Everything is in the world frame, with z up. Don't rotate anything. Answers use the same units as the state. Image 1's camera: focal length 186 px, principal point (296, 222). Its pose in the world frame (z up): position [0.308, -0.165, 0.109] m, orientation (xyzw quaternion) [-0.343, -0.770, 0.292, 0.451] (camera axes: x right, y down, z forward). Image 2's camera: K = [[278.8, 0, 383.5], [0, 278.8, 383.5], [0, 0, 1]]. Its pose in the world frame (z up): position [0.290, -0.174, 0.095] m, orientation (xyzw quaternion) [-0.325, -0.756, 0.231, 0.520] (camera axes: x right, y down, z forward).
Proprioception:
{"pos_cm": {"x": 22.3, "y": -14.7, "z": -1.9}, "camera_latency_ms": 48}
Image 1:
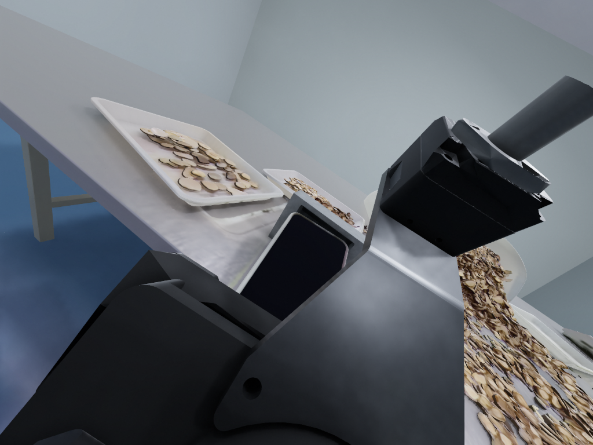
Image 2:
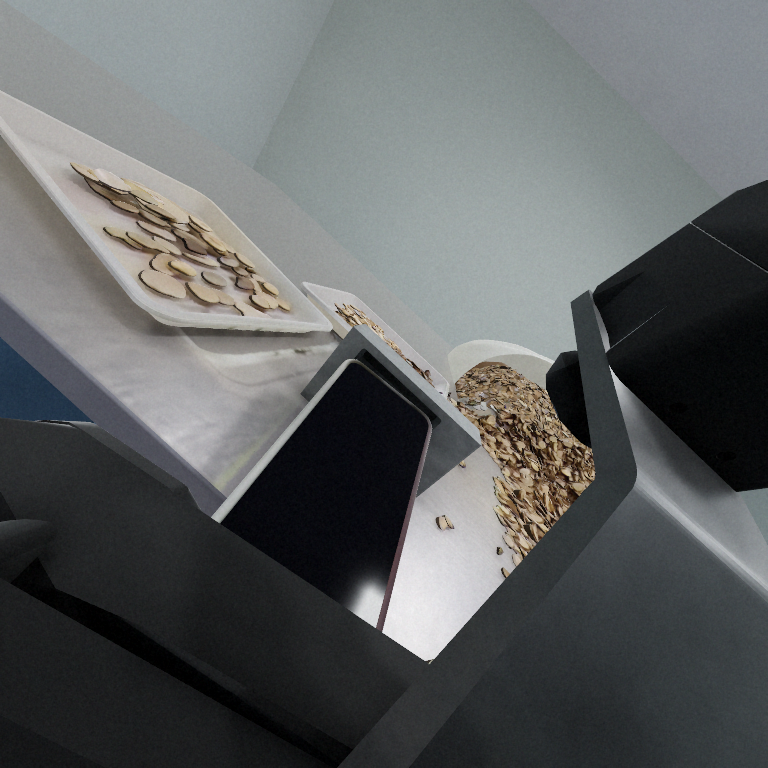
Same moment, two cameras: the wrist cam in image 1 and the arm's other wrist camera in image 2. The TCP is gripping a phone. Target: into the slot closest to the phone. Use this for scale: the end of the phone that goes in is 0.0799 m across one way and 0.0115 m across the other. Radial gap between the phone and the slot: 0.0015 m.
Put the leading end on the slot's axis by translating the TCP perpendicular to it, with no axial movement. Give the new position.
{"x": 22.3, "y": -14.4, "z": -1.9}

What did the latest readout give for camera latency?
48 ms
